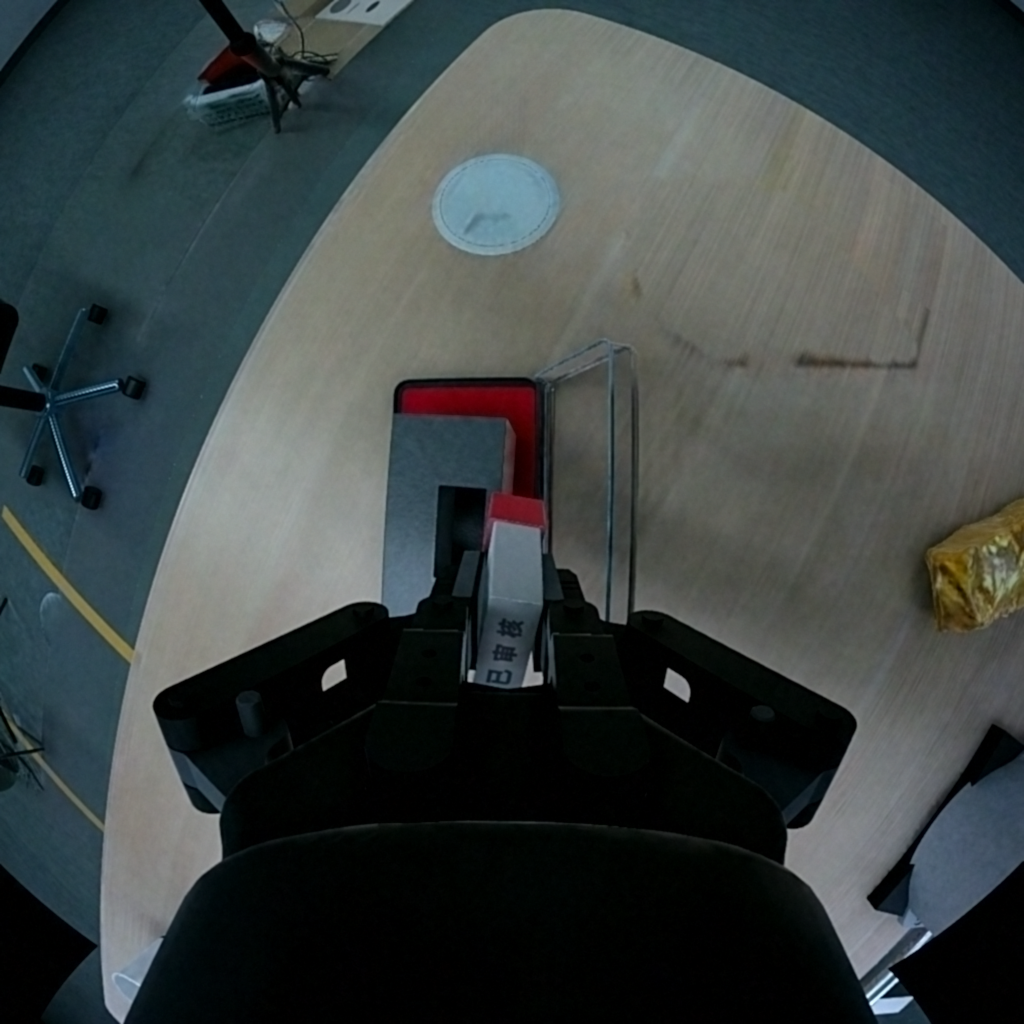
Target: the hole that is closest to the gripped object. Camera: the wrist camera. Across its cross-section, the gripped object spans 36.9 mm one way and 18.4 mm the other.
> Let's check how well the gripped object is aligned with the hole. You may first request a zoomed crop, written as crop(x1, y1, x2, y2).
crop(360, 440, 660, 740)
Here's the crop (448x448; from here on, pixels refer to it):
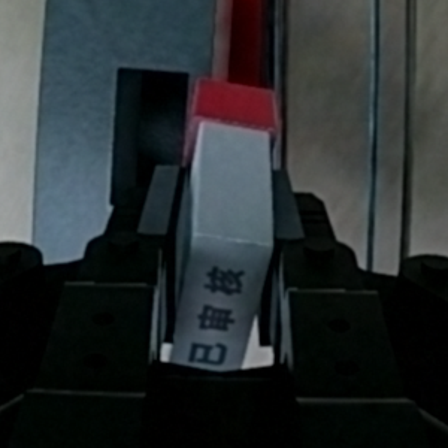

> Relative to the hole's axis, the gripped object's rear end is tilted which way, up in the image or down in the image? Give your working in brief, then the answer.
Leading end at (222, 151)
50 mm back along its center line: (218, 271)
If it were straight, that would be at (200, 174)
The difference has a component of 101.0 px down in the image
At about 5.28 px/mm, that's 101.0 / 5.28 = 19.1 mm
Its rear end leans asin(19.1 / 50) = 22° that way, so its leading end points up in the image
Answer: Down

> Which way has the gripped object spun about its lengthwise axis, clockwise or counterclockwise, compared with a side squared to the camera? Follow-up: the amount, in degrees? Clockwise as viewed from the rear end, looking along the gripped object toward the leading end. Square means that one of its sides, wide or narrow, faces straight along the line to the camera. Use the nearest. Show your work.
Across its leading end, its midline runs from (185, 145) to (259, 157)
Square to the camera, that would run from (185, 150) to (259, 153)
So it's rolled about 8° clockwise
Answer: 8° clockwise

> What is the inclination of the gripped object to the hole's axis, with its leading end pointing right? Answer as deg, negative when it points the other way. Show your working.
Leading end at (222, 151)
50 mm back along its center line: (218, 271)
If it were straight, that would be at (200, 174)
The difference has a component of 15.2 px right
At about 5.36 px/mm, that's 15.2 / 5.36 = 2.8 mm
Its rear end leans asin(2.8 / 50) = 3° that way, so its leading end points left
Answer: -3

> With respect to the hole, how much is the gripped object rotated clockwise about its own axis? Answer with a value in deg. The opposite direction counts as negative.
+7

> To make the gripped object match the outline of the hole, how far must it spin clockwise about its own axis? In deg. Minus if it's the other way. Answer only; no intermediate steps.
-7

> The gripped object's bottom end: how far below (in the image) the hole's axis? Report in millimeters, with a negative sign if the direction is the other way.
+1.7

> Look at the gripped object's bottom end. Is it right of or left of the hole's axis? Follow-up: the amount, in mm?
21.4 mm right

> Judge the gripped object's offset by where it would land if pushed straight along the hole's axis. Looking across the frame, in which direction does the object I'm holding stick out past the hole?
To the right.
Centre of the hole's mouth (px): (148, 140)
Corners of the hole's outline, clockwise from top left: (117, 67), (189, 71), (179, 212), (109, 206)
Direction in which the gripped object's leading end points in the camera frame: [0.01, -0.40, 0.91]

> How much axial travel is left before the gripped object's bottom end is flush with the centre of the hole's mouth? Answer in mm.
Unclear when looking along the axis: probably 10 to 31 mm. A side view would settle it.
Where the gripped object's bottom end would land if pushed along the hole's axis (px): (227, 146)
